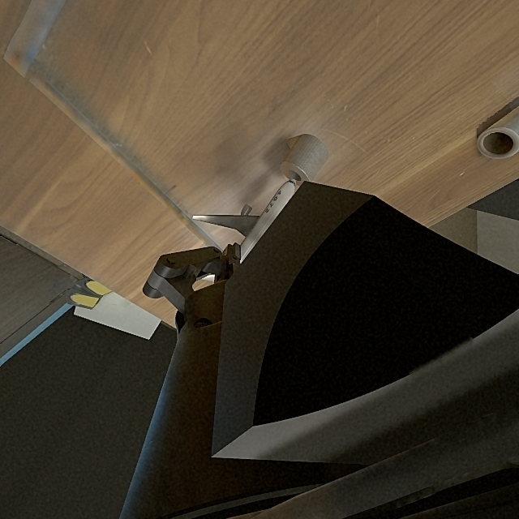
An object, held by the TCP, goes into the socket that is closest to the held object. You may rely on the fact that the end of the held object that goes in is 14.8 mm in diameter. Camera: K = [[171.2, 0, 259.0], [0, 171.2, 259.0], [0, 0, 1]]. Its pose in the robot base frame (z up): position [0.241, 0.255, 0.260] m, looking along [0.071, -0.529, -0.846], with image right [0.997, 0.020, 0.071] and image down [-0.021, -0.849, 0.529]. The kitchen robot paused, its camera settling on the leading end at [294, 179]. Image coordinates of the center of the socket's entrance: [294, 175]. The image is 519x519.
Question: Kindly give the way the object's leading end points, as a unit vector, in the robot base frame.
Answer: [0.58, 0.78, -0.25]

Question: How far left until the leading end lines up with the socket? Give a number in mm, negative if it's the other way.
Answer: 1.9

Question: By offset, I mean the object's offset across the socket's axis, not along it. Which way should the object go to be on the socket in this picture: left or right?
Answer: left

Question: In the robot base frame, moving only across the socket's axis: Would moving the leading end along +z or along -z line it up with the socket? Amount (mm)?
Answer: Hard to tell from this view: somewhere between 8.0 mm -z and 3.0 mm +z. A closer look or another angle would help.

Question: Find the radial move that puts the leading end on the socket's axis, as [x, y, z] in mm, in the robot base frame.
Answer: [-1.6, 1.1, -0.3]

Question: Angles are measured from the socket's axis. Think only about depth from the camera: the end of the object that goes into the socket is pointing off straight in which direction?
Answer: Toward the camera

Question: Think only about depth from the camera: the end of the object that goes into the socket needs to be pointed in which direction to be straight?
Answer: Away from the camera

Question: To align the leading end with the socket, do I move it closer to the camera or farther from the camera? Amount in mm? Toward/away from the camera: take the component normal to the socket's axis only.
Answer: Hard to tell from this view: somewhere between 8.0 mm closer and 3.0 mm farther. I'd look again from closer, or from another side.
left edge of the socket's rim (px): [288, 170]
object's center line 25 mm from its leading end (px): [280, 199]
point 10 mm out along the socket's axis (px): [289, 183]
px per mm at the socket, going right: 1.0
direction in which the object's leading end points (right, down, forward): [0.57, -0.80, -0.16]
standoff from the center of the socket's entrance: 2.7 mm
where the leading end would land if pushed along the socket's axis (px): [296, 176]
